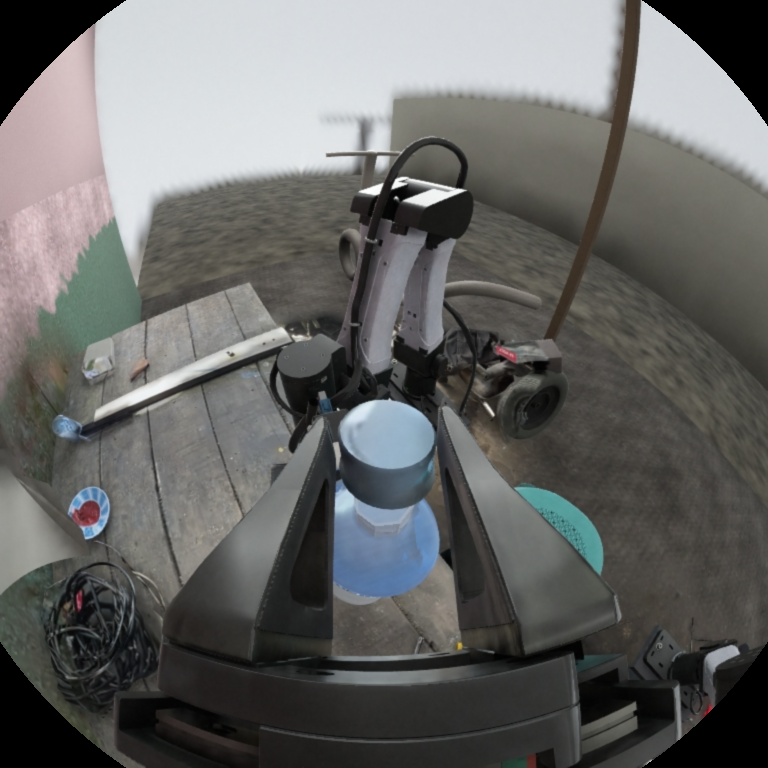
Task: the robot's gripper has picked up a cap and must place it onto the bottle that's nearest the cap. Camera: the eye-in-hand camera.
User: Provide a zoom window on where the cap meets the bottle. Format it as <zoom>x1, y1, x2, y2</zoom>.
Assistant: <zoom>280, 380, 460, 560</zoom>
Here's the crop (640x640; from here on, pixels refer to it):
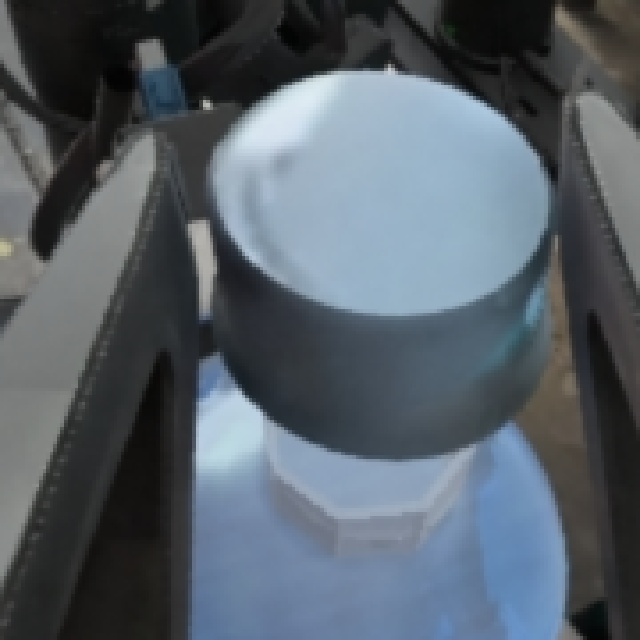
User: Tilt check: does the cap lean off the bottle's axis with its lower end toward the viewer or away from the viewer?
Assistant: Toward
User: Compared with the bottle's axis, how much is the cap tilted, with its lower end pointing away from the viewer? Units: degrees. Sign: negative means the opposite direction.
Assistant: -5
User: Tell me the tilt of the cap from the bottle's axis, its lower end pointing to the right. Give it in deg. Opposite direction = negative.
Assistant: +1
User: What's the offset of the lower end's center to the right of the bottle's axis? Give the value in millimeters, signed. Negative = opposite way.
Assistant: 0
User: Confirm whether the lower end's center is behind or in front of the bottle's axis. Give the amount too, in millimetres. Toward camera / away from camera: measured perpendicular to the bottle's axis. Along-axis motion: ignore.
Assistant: In front, 4 mm
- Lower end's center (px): x=381, y=315
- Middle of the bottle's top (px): x=370, y=420
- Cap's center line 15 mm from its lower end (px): x=392, y=220
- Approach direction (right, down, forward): [-0.05, 0.70, 0.71]
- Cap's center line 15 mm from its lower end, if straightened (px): x=392, y=233
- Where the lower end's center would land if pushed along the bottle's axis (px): x=363, y=450
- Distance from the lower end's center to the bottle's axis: 4 mm
